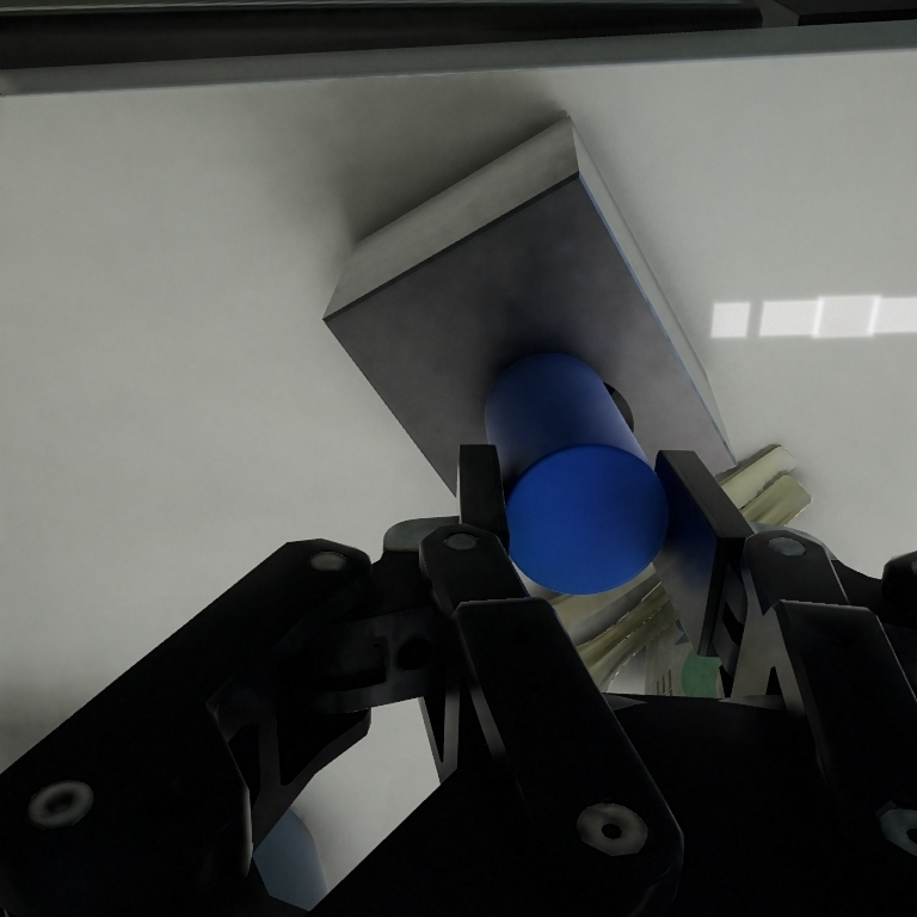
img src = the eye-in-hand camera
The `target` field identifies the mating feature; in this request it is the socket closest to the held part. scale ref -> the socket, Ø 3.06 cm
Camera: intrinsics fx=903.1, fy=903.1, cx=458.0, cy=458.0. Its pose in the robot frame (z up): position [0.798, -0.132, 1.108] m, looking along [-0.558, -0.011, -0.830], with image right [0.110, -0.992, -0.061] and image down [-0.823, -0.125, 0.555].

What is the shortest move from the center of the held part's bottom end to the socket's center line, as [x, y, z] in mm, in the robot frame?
[-5.7, -6.8, 0.0]

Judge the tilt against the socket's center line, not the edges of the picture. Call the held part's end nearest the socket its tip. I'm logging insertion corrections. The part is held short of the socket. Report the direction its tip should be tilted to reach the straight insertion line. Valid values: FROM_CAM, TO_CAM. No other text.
TO_CAM

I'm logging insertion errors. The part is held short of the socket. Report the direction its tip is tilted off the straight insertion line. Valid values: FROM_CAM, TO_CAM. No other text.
FROM_CAM

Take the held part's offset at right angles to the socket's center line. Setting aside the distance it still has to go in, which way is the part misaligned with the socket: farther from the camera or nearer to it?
Nearer

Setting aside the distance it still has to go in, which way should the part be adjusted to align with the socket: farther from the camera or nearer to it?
Farther

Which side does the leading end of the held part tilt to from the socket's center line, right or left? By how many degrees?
6° left

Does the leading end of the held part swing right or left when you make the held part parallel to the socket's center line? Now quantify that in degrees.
6° right

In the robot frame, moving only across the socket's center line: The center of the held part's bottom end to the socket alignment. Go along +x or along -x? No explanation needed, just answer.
-x

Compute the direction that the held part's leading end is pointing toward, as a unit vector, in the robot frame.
[-0.21, 0.06, -0.98]

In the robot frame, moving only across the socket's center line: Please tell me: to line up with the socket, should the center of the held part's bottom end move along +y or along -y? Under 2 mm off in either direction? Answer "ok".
-y

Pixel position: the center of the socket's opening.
(570, 430)

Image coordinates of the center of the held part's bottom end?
(546, 413)

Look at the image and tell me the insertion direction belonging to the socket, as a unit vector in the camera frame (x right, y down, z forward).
[0.06, -0.55, 0.83]

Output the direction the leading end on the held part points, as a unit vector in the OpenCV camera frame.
[-0.02, -0.38, 0.93]

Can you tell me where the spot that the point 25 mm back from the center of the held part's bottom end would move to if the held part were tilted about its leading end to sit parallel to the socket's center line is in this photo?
(549, 473)

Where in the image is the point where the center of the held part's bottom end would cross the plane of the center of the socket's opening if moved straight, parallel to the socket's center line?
(546, 406)

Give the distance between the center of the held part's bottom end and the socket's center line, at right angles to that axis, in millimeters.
8.9
